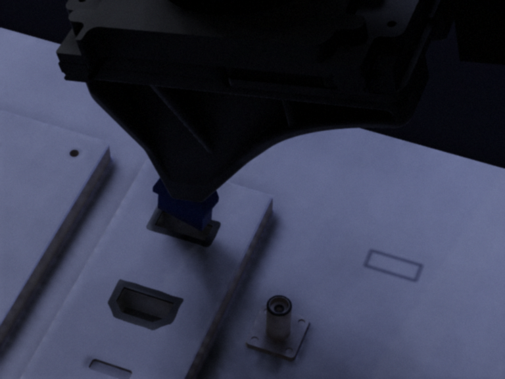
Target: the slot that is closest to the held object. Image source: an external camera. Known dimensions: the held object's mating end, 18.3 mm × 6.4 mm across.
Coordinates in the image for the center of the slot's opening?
(183, 225)
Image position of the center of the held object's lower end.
(184, 213)
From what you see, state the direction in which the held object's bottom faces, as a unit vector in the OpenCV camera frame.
[-0.08, 0.64, 0.77]
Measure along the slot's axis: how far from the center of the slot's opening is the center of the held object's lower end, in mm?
7.1 mm
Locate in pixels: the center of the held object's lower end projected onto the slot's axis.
(183, 212)
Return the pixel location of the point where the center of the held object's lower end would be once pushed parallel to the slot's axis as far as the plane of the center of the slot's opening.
(185, 226)
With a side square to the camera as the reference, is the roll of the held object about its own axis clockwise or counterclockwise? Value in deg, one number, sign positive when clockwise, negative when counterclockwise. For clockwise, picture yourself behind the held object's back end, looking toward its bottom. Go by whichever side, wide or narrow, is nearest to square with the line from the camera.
30.4
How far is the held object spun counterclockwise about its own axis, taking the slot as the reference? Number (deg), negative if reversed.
-10.1
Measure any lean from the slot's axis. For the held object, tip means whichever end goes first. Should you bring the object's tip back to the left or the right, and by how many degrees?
The right, 3.7°
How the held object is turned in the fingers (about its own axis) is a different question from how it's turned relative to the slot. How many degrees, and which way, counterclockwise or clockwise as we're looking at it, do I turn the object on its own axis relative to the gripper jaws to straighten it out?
10.1 degrees counterclockwise
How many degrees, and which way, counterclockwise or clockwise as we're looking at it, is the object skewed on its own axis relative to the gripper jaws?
10.1 degrees clockwise
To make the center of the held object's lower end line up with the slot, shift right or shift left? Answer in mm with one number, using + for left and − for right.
0.4
